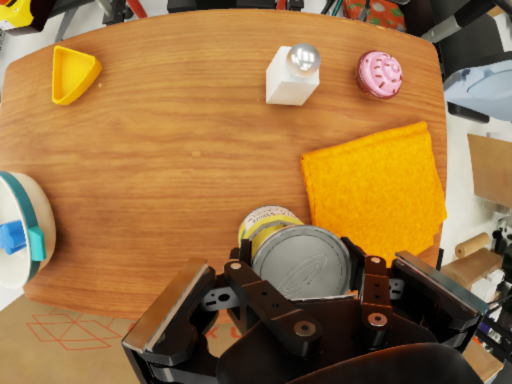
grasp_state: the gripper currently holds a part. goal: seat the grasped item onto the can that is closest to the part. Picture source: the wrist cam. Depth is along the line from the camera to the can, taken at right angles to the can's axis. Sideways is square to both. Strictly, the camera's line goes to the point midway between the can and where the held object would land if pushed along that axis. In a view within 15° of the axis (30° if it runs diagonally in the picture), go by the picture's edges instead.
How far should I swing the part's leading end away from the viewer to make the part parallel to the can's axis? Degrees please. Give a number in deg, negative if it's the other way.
-12
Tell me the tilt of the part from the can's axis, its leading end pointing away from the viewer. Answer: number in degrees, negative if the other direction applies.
12
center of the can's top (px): [279, 256]
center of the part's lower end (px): [299, 271]
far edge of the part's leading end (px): [318, 309]
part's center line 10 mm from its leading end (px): [301, 276]
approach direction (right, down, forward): [-0.08, -0.13, 0.99]
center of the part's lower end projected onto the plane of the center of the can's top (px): [288, 252]
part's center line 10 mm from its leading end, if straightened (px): [303, 278]
